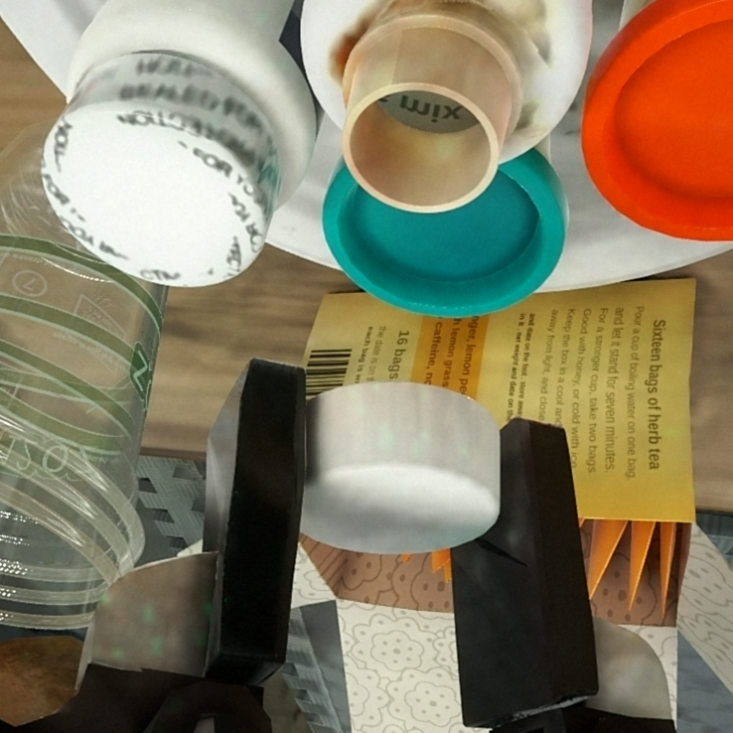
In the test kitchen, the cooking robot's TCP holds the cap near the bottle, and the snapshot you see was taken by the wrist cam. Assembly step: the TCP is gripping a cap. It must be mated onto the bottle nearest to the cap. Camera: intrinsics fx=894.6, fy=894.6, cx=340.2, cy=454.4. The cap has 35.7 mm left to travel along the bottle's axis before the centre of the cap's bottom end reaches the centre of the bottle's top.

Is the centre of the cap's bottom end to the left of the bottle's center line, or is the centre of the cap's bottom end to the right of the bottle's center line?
right
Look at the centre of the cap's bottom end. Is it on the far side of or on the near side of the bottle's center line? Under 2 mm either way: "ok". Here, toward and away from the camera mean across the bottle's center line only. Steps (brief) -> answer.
Leading end at [391, 435], bottle at [419, 153]
Gap along the axis ≈ 35.7 mm
Pushed straight on, it lands at [432, 237]
Its miss has a component of 79.0 px to the far side
Scale that way ≈ 5.46 px/mm
Offset = 79.0 / 5.46 = 14.5 mm
Answer: far side
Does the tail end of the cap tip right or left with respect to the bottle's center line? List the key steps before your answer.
Leading end at [391, 435]
10 mm back along its center line: [390, 506]
If it were straight, that would be at [377, 502]
The difference has a component of 13.7 px right
At about 8.18 px/mm, that's 13.7 / 8.18 = 1.7 mm
Its tail end leans asin(1.7 / 10) = 10° that way, so its leading end points left
Answer: right
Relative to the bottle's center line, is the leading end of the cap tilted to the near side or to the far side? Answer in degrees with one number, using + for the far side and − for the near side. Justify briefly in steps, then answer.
Leading end at [391, 435]
10 mm back along its center line: [390, 506]
If it were straight, that would be at [377, 502]
The difference has a component of 2.4 px to the far side
At about 3.9 px/mm, that's 2.4 / 3.9 = 0.6 mm
Its tail end leans asin(0.6 / 10) = 3° that way, so its leading end points to the near side
Answer: -3
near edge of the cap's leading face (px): [407, 378]
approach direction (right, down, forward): [0.20, -0.83, 0.51]
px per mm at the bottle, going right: 7.4
